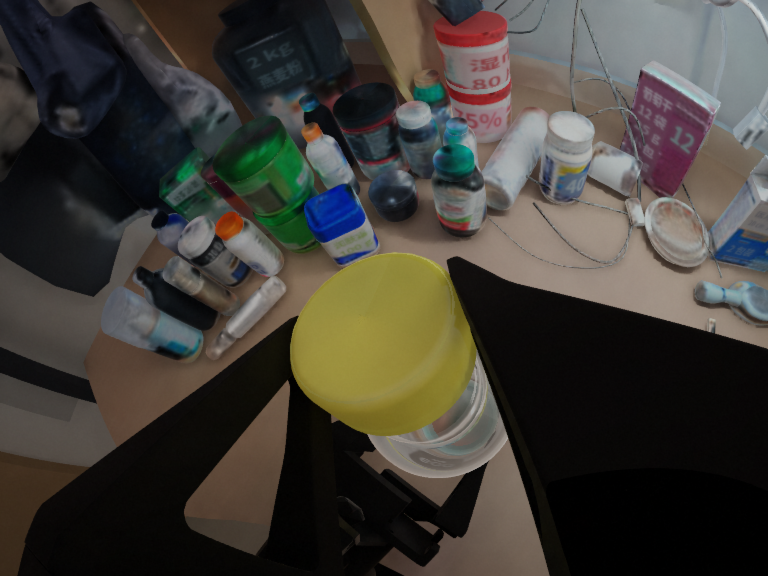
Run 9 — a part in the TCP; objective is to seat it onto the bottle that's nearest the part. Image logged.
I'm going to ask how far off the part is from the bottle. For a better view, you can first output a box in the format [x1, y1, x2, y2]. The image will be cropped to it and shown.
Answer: [310, 230, 580, 500]
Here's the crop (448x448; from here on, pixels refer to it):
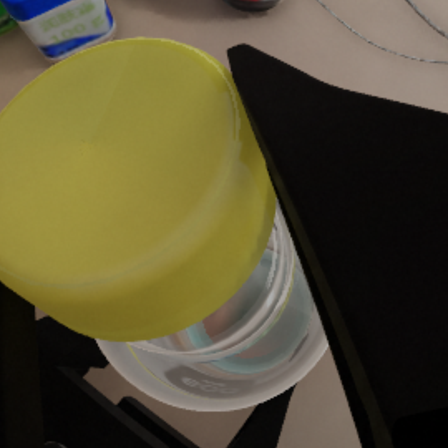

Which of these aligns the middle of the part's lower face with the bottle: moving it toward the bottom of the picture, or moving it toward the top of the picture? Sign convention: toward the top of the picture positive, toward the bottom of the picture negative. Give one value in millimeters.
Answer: -3.4

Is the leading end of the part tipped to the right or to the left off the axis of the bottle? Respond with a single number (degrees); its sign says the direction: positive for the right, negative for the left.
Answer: 8

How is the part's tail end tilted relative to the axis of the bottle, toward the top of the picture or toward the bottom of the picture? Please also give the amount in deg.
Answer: up, 17°

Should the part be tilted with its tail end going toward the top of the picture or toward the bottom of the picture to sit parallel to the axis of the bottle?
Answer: down

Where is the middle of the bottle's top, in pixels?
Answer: (173, 246)

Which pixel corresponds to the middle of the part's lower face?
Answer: (142, 212)

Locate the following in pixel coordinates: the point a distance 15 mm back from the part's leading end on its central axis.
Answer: (100, 159)

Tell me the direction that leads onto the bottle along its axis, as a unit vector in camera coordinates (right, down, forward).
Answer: [0.28, 0.41, 0.87]

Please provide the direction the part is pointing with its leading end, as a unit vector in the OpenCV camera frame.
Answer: [0.39, 0.63, 0.67]

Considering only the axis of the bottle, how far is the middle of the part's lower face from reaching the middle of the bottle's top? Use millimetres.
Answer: Can't tell exactly when looking along the axis: about 10 to 21 mm. A look from the side would help.

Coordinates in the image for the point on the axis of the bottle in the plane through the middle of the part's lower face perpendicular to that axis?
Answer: (157, 233)

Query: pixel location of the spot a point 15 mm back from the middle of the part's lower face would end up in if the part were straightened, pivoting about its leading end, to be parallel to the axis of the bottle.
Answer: (113, 187)

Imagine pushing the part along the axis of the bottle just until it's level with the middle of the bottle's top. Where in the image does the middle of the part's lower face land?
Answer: (159, 227)
